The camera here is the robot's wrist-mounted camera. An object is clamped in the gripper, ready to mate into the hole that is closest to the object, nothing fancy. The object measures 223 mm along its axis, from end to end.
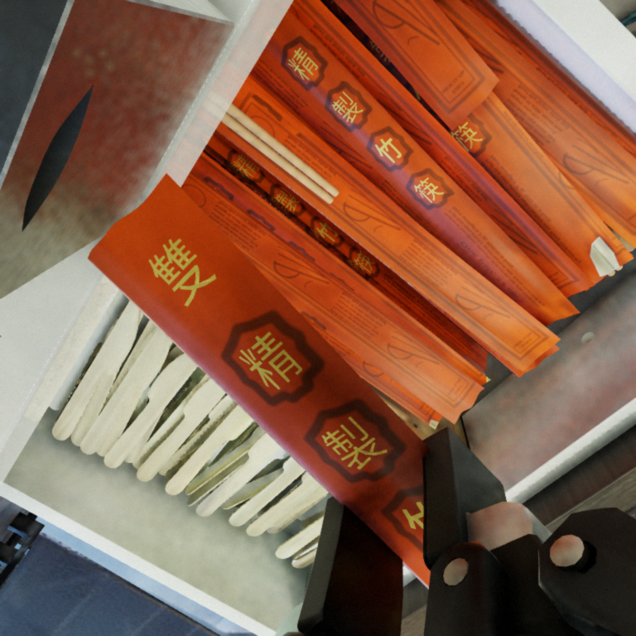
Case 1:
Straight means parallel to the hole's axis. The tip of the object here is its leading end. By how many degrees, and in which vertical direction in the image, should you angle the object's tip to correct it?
11° down
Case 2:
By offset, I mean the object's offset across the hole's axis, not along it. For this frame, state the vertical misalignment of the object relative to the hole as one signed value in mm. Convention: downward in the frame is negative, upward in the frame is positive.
-1 mm
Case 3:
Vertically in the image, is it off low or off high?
Low
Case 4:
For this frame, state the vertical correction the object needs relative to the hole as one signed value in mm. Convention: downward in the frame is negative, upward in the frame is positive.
+1 mm
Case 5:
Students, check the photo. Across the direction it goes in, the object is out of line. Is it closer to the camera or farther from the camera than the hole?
Farther
